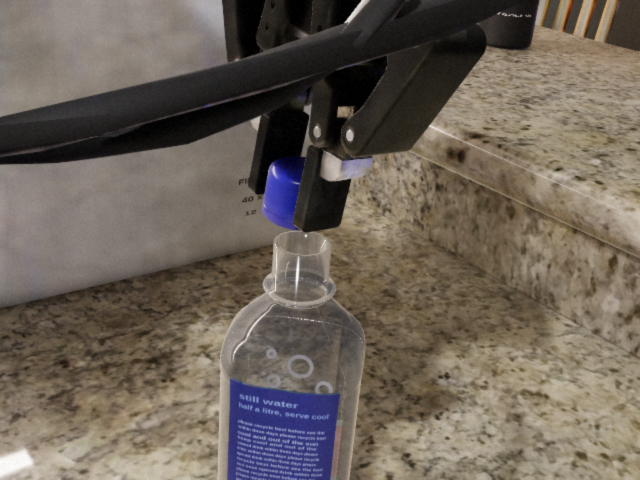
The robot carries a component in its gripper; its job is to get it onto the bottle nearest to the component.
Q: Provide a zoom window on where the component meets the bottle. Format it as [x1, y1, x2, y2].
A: [250, 150, 380, 280]
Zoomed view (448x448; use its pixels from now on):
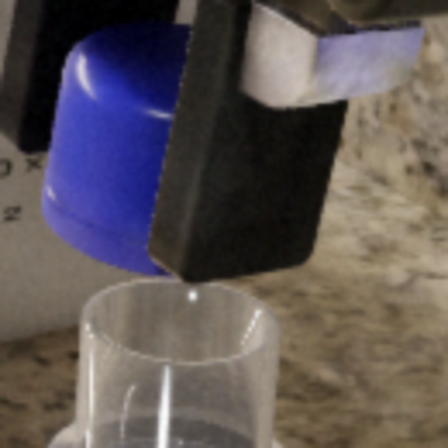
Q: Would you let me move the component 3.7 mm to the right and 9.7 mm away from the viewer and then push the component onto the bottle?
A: Not yet. That move goes the wrong way. Tilt the component's upper end 5 degrees to the left and 3 degrees away from the viewer, pivoting on its bottom. Move the component 3.7 mm to the right and 9.7 mm toward the viewer. Then guide it straight on.
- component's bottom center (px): (159, 221)
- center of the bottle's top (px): (181, 322)
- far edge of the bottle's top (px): (184, 278)
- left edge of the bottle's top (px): (80, 314)
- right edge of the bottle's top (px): (282, 329)
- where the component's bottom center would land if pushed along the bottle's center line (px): (155, 286)
